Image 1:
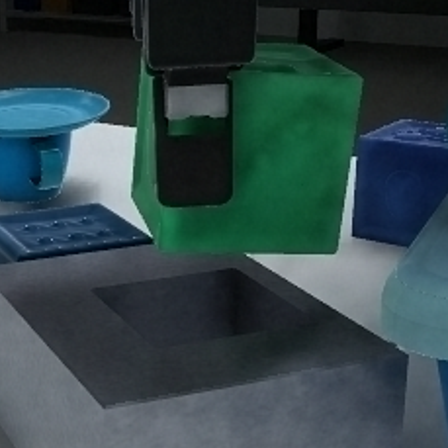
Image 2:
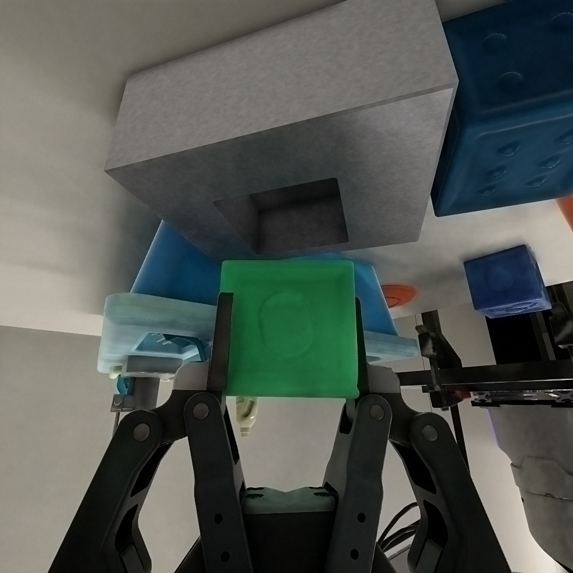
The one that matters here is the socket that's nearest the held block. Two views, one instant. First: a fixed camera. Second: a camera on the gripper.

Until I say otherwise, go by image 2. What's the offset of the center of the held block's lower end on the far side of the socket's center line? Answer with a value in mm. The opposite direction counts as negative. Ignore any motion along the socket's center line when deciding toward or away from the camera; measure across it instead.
8.8
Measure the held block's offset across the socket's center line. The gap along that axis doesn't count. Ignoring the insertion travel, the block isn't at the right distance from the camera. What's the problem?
It's too far from the camera.
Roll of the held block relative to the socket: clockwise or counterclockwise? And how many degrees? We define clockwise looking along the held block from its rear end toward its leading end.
13.7° clockwise
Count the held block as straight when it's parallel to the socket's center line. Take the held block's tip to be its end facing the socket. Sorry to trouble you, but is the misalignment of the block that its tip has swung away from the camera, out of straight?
No
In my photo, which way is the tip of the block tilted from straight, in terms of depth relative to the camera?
Toward the camera
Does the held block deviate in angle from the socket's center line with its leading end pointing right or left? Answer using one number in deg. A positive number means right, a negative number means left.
1.3
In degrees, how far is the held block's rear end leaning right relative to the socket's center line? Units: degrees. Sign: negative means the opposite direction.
-1.3
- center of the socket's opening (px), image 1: (198, 304)
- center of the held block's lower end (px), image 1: (227, 226)
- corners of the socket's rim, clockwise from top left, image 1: (88, 288), (235, 267), (319, 322), (155, 349)
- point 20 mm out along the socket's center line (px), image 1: (199, 245)
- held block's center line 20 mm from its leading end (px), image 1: (234, 164)
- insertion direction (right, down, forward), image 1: [0.03, 0.94, 0.33]
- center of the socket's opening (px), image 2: (288, 224)
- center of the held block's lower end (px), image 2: (289, 279)
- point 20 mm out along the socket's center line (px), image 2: (288, 260)
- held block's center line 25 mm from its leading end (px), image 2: (288, 329)
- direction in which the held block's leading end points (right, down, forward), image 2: [0.02, -0.96, 0.28]
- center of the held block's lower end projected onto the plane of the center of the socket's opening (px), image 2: (288, 233)
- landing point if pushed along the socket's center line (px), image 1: (226, 303)
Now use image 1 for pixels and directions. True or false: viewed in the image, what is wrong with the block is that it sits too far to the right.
True
